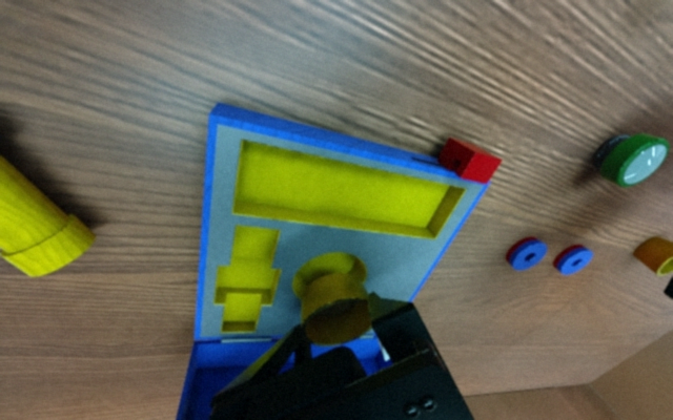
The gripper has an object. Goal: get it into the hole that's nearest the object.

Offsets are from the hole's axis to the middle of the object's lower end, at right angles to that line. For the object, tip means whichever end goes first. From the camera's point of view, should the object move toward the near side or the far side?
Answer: Toward the near side.

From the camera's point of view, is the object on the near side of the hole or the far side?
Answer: The far side.
